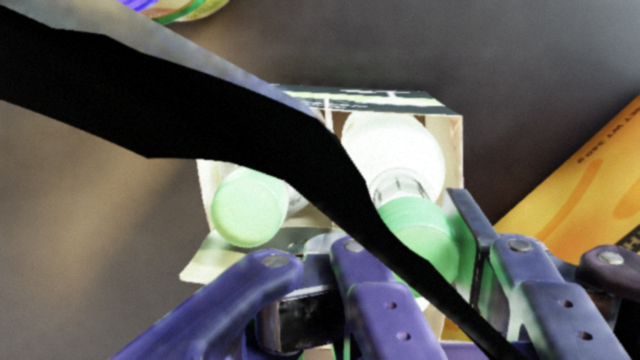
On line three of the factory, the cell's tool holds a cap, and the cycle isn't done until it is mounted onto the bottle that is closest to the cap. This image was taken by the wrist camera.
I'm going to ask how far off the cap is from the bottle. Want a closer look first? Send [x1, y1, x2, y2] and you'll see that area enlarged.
[320, 170, 460, 310]
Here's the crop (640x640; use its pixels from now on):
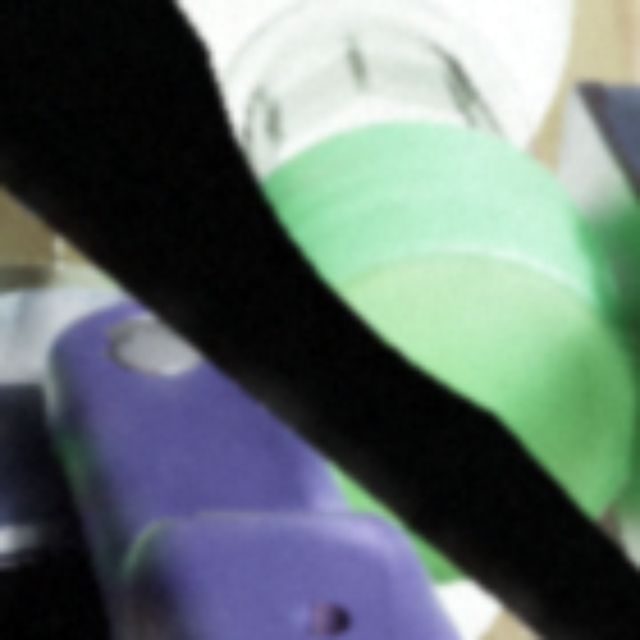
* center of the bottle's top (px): [386, 216]
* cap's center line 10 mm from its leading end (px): [423, 360]
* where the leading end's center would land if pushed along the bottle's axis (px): [380, 215]
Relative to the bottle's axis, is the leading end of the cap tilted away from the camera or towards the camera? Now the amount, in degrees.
towards, 10°
